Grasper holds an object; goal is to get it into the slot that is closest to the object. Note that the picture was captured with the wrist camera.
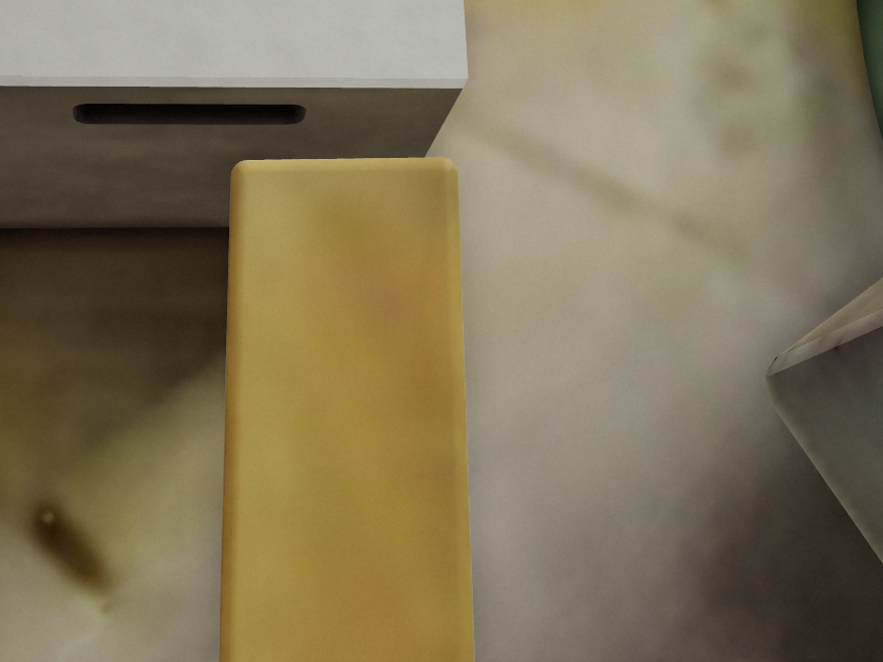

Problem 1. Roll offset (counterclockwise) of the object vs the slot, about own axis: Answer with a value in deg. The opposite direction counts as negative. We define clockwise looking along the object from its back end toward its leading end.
3
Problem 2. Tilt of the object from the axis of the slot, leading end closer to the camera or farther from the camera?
Closer
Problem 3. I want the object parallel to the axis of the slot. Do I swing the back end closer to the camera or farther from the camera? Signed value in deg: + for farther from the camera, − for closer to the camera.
-3
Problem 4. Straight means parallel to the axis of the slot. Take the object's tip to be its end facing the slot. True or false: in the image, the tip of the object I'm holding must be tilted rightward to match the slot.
False
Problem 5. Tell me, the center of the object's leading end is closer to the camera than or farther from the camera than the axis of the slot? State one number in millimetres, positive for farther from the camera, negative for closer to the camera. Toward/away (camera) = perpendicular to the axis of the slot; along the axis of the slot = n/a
-7
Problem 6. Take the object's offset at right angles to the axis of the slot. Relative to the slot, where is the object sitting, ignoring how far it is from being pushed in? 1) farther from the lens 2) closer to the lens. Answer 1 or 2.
2
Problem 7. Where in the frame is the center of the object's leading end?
[344, 158]
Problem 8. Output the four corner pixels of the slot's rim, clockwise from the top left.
[70, 103], [308, 104], [302, 124], [74, 124]
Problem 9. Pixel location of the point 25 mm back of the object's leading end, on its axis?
[346, 594]
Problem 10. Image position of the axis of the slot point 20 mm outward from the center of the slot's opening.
[192, 427]
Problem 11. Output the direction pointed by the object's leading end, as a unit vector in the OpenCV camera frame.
[-0.01, -0.98, 0.22]
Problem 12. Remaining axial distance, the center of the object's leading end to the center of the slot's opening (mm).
5 mm
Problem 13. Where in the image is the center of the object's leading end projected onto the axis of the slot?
[190, 193]
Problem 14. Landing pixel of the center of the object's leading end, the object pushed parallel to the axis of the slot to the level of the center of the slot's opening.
[341, 75]
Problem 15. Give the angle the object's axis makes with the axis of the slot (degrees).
3 degrees
